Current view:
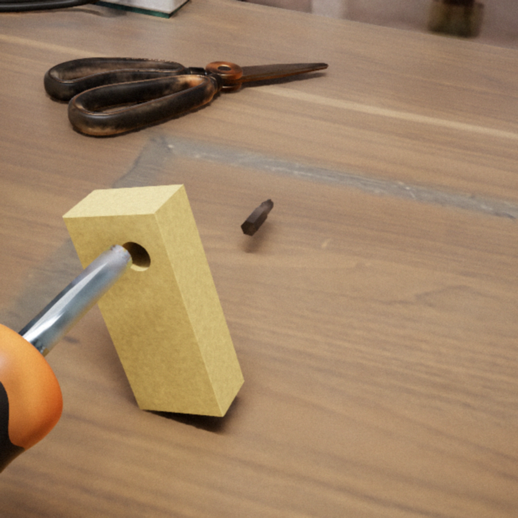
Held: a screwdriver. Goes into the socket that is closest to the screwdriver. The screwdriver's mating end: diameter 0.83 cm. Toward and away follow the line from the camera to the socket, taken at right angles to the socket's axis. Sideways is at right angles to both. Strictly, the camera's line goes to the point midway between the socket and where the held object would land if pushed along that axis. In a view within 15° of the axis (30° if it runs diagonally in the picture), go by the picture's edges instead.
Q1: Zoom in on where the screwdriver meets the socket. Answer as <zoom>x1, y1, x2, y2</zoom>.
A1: <zoom>50, 190, 190, 330</zoom>
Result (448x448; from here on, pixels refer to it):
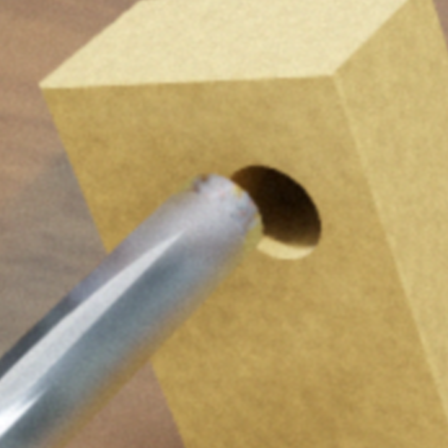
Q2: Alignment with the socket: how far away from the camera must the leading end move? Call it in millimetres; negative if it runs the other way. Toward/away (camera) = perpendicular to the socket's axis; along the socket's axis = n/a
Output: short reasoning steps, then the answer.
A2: Leading end at (221, 213), socket at (272, 212)
Gap along the axis ≈ 6.8 mm
Pushed straight in, it lands at (261, 174)
Its miss has a component of 20.0 px closer to the camera
Scale that way ≈ 8.0 px/mm
Offset = 20.0 / 8.0 = 2.5 mm
Final answer: 2.5
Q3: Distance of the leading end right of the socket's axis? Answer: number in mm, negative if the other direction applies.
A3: -3.1
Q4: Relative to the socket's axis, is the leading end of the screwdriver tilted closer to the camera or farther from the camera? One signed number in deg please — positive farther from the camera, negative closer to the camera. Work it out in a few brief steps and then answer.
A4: If it were straight, the screwdriver would be seen about 46° from end-on
It's seen about 47° from end-on
Its tail end leans 47 - 46 = 1° farther from the camera, so its leading end points closer to the camera
Final answer: -1
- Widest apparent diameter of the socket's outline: 111 px
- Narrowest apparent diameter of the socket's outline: 77 px
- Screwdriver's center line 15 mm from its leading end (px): (125, 310)
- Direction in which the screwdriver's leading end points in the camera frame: [0.37, -0.52, 0.77]
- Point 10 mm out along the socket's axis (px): (214, 272)
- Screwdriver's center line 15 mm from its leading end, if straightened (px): (126, 308)
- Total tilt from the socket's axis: 1 deg
